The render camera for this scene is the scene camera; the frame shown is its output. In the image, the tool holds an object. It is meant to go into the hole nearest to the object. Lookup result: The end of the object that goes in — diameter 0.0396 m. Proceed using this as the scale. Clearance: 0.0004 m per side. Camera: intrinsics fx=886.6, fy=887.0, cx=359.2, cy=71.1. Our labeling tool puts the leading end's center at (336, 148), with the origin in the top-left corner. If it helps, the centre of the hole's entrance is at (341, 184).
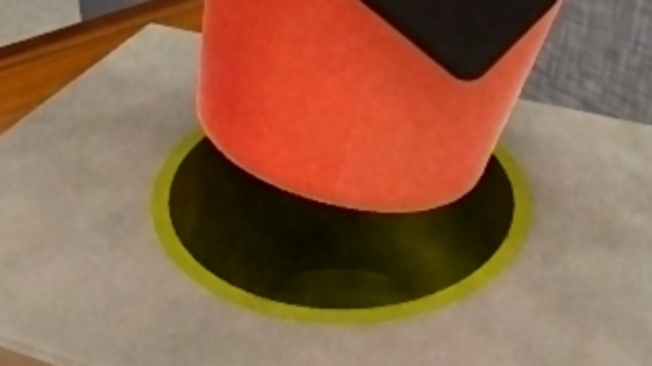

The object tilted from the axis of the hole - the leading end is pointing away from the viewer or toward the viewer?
toward
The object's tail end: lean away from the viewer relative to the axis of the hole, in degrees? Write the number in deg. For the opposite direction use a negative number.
10
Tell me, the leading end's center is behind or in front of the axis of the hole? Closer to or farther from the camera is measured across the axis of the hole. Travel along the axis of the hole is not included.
behind
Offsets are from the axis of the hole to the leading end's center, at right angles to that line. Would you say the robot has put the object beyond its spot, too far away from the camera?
Yes
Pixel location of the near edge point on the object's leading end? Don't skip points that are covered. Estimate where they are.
(341, 216)
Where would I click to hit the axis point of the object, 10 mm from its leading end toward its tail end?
(356, 68)
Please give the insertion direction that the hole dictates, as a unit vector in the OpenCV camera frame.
[-0.03, 0.87, 0.49]
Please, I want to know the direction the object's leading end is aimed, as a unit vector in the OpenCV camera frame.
[-0.24, 0.92, 0.31]
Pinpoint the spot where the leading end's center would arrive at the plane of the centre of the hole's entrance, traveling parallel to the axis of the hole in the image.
(336, 176)
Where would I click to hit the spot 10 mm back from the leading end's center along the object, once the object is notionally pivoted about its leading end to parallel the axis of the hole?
(337, 73)
